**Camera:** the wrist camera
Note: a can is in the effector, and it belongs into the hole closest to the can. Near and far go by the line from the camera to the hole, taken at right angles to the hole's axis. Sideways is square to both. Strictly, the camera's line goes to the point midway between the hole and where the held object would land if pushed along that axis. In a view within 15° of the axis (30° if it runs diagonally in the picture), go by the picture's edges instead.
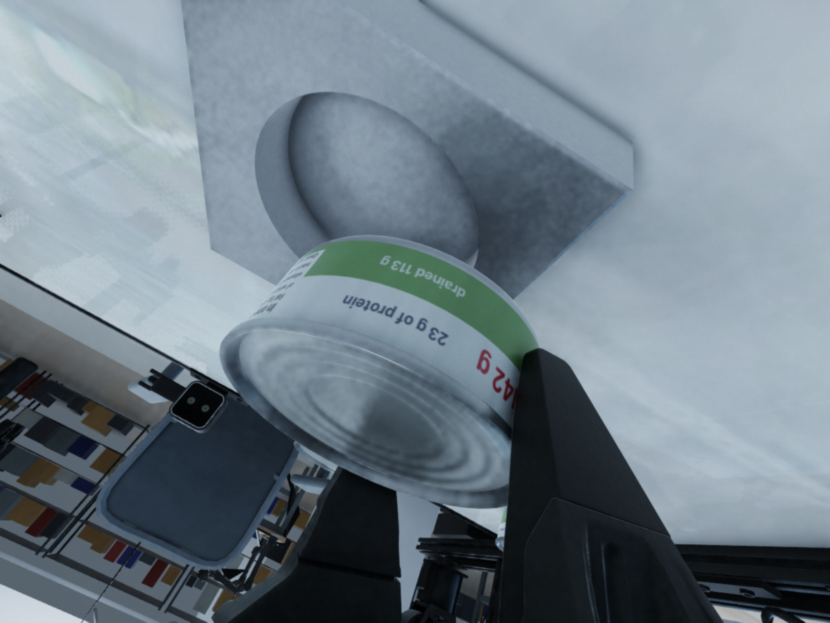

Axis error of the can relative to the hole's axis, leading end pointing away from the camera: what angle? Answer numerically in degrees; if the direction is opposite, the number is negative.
0

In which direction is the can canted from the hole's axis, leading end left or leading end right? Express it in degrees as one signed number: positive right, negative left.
0

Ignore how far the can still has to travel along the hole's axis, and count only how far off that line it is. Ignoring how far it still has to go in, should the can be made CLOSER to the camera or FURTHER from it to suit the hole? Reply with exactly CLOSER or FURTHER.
CLOSER

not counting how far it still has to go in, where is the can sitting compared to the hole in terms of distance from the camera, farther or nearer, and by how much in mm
farther, 1.6 mm

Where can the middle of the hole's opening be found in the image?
(361,223)

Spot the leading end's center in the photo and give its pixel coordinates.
(411,336)

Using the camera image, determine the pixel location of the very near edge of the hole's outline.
(407,118)

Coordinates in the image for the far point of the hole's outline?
(335,286)

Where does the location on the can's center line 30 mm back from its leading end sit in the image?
(372,419)

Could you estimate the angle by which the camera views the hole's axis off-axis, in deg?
46°

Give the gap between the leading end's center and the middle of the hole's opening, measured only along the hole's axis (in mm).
29.8 mm

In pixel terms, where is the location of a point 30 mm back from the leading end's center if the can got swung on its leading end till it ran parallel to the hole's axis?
(372,419)

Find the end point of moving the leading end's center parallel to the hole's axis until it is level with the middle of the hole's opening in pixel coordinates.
(439,276)
